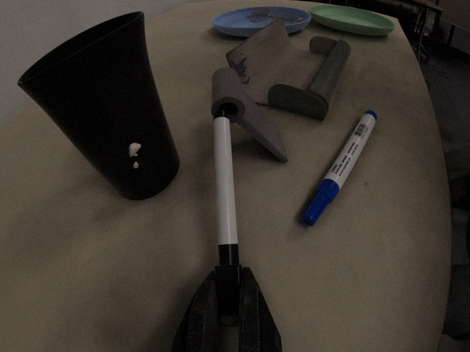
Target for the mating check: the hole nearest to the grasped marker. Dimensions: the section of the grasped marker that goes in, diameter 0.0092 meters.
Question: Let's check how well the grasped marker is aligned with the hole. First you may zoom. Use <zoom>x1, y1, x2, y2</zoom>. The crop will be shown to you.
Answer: <zoom>170, 60, 270, 160</zoom>
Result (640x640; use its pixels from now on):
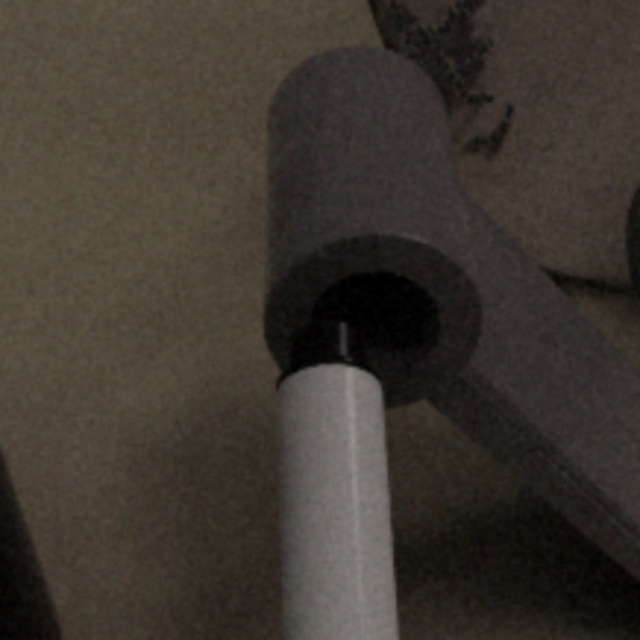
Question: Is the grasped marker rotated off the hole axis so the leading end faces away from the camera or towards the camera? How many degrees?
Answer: Towards, 21 degrees
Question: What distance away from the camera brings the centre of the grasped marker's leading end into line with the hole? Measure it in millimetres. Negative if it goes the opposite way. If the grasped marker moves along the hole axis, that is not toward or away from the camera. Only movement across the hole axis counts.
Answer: +1
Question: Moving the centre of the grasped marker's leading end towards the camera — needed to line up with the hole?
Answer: No
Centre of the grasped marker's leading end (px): x=326, y=340
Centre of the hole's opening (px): x=374, y=326
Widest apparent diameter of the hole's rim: 132 px
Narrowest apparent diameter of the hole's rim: 106 px
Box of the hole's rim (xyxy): [307, 271, 439, 378]
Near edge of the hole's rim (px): x=371, y=271
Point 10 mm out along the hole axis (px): x=379, y=392
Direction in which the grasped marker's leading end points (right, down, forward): [-0.07, -0.95, 0.31]
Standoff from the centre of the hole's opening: 3 mm
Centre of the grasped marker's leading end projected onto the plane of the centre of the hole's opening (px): x=325, y=319
